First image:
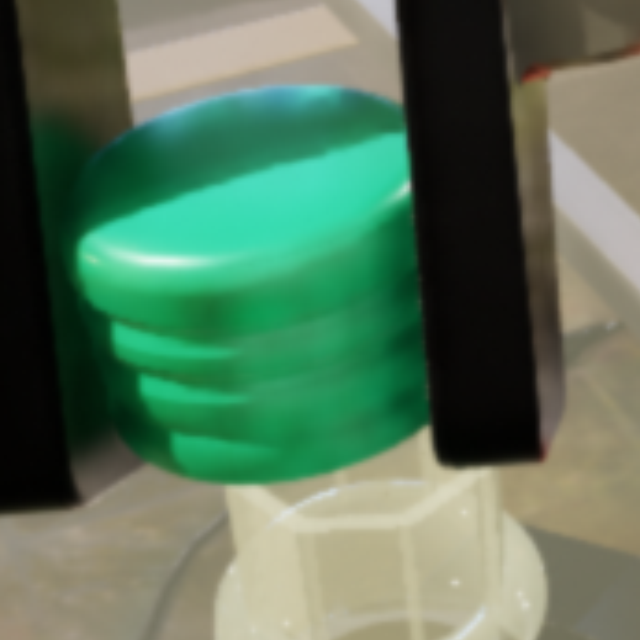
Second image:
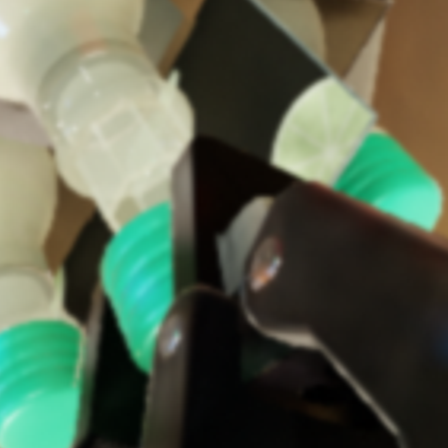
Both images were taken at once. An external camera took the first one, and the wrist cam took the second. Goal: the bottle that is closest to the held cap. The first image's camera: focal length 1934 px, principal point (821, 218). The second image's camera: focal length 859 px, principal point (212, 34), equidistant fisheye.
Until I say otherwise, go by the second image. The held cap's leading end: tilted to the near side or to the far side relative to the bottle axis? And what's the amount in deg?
1 deg to the near side

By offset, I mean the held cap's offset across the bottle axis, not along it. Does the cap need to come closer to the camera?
Yes.

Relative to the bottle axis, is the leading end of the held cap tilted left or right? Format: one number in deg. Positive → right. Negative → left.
6

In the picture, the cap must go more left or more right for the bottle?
More right
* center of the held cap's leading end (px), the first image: (300, 377)
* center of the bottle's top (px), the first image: (363, 440)
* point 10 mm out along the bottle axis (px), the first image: (350, 332)
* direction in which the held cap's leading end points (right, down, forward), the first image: [0.06, 0.85, 0.52]
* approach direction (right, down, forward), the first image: [-0.04, 0.83, 0.56]
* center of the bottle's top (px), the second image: (164, 201)
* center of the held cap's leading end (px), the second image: (177, 247)
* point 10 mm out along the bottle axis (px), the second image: (191, 243)
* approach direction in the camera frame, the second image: [-0.45, -0.51, 0.73]
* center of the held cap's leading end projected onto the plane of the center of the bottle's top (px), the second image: (159, 219)
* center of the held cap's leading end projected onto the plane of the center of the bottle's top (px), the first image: (311, 449)
